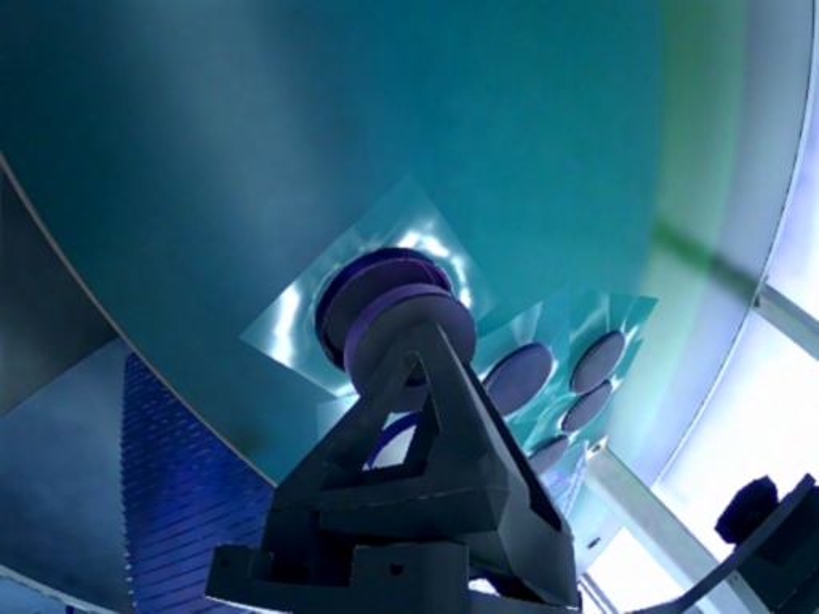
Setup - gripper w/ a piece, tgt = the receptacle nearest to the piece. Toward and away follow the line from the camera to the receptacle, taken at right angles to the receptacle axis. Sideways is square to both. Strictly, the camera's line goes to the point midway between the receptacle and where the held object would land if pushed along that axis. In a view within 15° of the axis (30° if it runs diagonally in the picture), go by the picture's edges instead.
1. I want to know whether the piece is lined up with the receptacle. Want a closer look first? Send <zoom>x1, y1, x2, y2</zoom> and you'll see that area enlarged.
<zoom>270, 200, 530, 460</zoom>
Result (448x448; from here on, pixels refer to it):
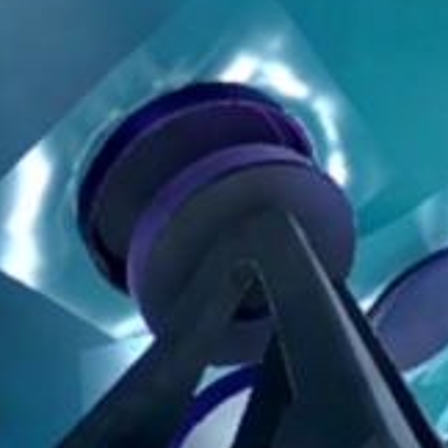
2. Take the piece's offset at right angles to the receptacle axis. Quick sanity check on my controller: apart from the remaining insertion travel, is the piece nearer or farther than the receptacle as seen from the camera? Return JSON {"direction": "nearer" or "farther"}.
{"direction": "farther"}
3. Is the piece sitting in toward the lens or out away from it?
out
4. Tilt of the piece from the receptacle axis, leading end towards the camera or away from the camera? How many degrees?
9° away
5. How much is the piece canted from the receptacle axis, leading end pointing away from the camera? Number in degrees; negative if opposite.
9
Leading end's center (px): (235, 248)
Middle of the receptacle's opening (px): (208, 210)
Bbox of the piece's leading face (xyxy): [126, 143, 331, 341]
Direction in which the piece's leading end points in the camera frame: [-0.42, -0.40, 0.82]
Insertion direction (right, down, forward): [-0.45, -0.53, 0.72]
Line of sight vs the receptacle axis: 44°
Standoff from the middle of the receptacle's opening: 11 mm
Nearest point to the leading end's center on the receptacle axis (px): (228, 236)
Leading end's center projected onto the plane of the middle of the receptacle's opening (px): (215, 221)
